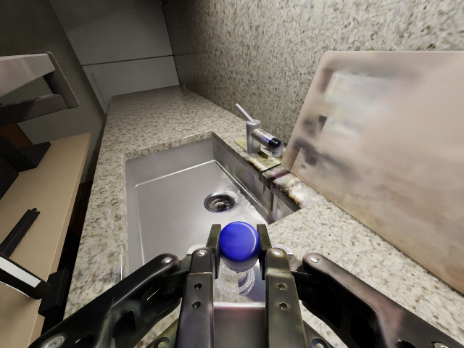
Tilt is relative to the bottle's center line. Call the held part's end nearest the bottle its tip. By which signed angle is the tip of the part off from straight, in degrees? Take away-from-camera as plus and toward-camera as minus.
+10°
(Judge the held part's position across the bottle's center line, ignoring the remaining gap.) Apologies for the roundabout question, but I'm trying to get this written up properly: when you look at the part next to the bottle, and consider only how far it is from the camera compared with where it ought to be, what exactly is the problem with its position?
It's too far from the camera
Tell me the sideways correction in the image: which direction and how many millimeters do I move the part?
Left, 6 mm
